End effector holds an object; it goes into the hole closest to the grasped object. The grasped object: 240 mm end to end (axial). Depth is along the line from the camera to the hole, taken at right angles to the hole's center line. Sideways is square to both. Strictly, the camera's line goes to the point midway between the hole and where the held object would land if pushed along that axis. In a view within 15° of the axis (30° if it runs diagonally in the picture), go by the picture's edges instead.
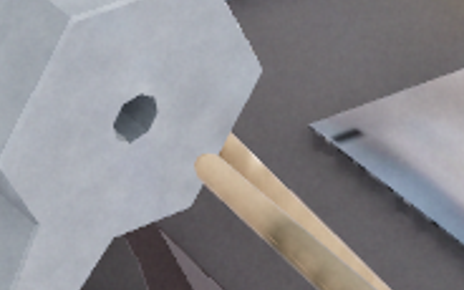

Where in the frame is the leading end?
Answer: [202, 161]
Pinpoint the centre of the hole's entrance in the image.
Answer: [135, 118]
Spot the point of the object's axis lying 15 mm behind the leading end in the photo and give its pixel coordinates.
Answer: [283, 233]
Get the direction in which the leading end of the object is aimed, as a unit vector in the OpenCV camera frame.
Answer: [-0.58, -0.50, 0.64]
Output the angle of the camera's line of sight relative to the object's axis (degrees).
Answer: 49°
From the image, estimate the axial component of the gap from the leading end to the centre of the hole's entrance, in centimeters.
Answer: 1.60 cm
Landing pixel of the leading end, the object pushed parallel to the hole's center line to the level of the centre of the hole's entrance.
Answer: [113, 90]
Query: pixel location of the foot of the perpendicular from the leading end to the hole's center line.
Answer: [223, 188]
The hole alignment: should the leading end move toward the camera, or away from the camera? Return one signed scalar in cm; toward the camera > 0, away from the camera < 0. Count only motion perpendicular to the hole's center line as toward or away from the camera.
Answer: -0.60
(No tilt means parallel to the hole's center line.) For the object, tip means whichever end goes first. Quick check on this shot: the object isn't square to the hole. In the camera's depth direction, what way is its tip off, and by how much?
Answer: Away from the camera, 3°
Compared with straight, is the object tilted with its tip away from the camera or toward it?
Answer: It's tilted with its tip away from the camera.
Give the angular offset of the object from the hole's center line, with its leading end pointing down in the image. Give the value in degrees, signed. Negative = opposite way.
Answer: -2
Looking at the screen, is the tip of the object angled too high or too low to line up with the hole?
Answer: Too high
